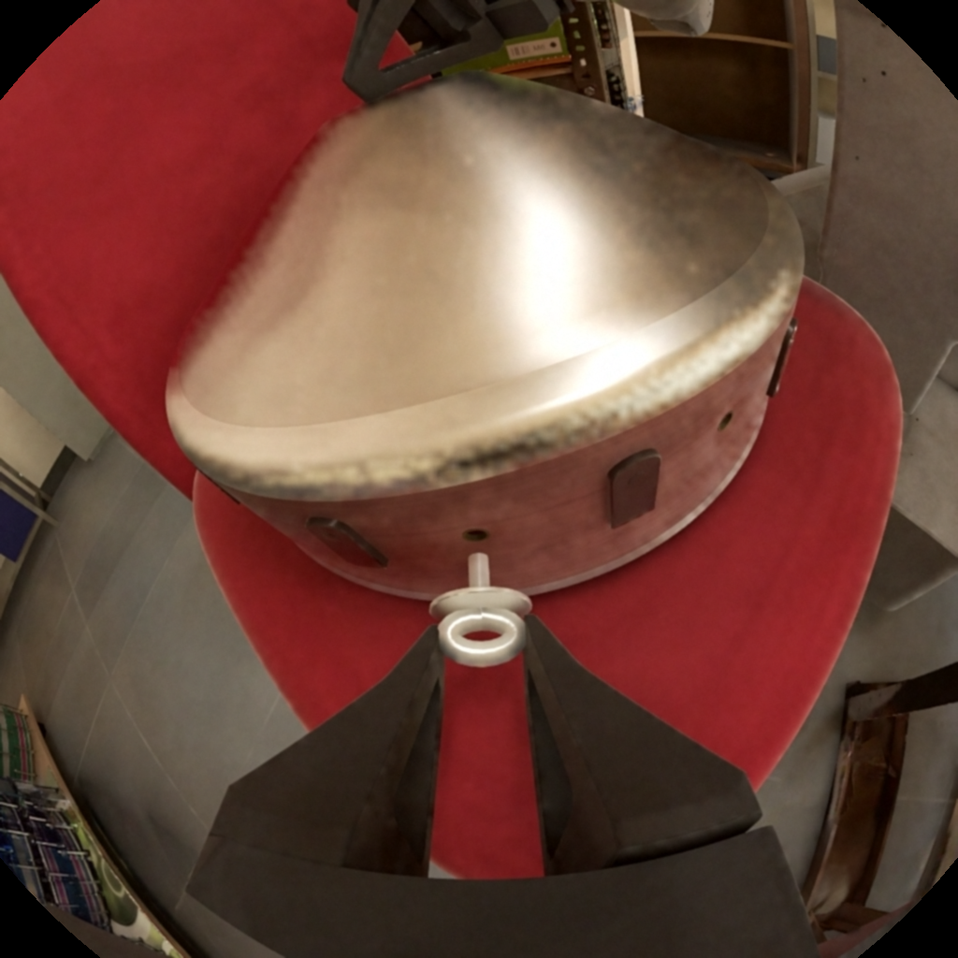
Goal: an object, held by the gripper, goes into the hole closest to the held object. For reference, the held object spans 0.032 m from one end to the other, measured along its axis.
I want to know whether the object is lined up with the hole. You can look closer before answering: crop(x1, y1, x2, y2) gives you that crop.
crop(400, 490, 590, 680)
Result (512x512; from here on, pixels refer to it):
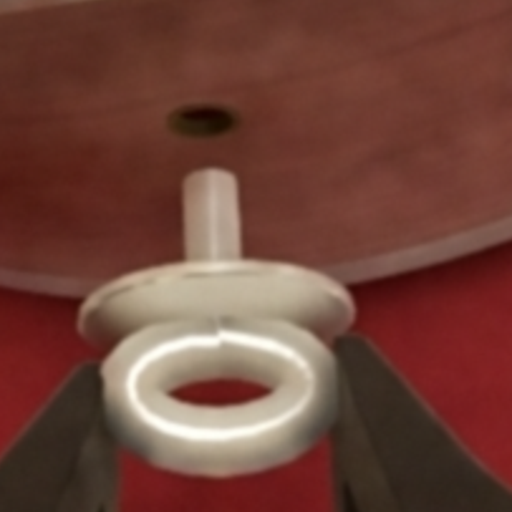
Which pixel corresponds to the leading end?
(209, 182)
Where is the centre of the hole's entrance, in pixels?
(203, 123)
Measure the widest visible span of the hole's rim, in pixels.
60
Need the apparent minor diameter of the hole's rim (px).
26
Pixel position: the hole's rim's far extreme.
(204, 135)
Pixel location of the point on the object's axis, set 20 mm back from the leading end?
(218, 360)
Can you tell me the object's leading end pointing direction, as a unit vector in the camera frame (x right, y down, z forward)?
[-0.04, -0.77, 0.63]
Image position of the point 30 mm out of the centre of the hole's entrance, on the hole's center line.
(220, 402)
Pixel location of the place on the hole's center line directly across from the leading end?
(206, 171)
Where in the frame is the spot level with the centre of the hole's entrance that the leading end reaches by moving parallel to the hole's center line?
(206, 134)
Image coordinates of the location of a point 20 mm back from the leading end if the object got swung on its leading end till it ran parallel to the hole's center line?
(220, 365)
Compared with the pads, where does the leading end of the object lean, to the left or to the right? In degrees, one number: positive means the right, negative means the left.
-2
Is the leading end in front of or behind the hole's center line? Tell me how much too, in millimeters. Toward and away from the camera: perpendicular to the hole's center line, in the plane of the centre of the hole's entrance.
2.9 mm behind
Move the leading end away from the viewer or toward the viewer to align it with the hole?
toward
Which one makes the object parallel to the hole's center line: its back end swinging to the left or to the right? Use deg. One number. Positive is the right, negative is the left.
1
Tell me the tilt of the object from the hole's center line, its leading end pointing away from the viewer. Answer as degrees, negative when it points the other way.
6
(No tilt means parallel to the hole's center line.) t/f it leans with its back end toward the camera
true
